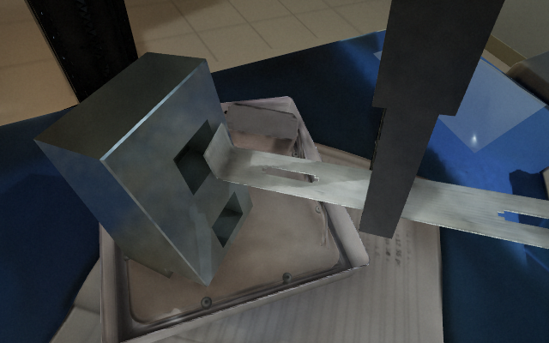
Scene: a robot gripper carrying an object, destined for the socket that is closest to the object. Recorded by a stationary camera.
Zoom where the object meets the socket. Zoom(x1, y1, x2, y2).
zoom(140, 0, 430, 290)
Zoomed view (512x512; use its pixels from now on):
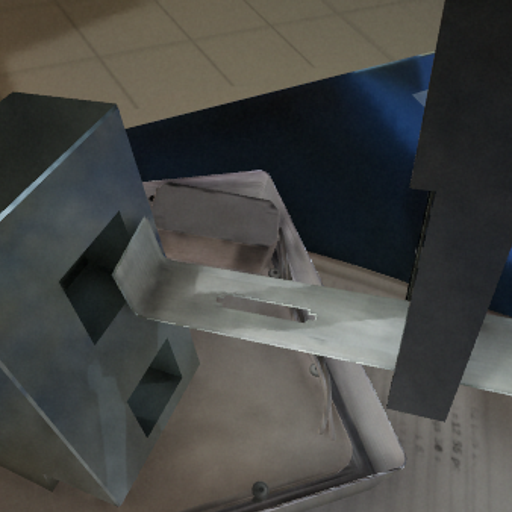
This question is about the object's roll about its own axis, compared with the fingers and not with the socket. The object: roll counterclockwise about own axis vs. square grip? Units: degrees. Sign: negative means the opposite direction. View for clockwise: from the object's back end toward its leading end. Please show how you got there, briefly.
Across its leading end, its midline runs from (123, 296) to (154, 239)
Square in the fingers, that would run from (121, 290) to (155, 246)
So it's rolled about 14° counterclockwise
Answer: +14
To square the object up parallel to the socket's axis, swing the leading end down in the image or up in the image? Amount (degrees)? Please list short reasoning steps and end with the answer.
Leading end at (139, 266)
50 mm back along its center line: (333, 301)
If it were straight, that would be at (329, 313)
The difference has a component of 13.2 px up in the image
At about 4.45 px/mm, that's 13.2 / 4.45 = 3.0 mm
Its back end leans asin(3.0 / 50) = 3° that way, so its leading end points down in the image
Answer: 3° up
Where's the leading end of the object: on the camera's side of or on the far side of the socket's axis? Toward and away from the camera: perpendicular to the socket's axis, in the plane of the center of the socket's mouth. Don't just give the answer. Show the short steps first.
Leading end at (139, 266), socket at (106, 279)
Gap along the axis ≈ 2.6 mm
Pushed straight in, it lands at (131, 264)
Its miss has a component of 20.1 px away from the camera
Scale that way ≈ 2.3 px/mm
Offset = 20.1 / 2.3 = 8.7 mm
Answer: far side
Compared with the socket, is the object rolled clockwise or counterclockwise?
counterclockwise
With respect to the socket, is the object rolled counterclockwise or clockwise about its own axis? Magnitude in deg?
6° counterclockwise
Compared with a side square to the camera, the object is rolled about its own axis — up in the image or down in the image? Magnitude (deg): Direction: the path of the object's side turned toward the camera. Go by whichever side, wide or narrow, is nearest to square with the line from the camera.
34° up
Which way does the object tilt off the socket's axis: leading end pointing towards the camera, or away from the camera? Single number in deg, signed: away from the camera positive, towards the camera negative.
-4
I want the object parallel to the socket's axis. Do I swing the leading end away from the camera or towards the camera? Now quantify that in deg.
4° away
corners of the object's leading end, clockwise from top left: (144, 215), (162, 260), (134, 316), (111, 274)
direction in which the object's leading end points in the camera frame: [-0.94, -0.18, 0.29]
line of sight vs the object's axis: 62°
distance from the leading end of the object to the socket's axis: 10.0 mm
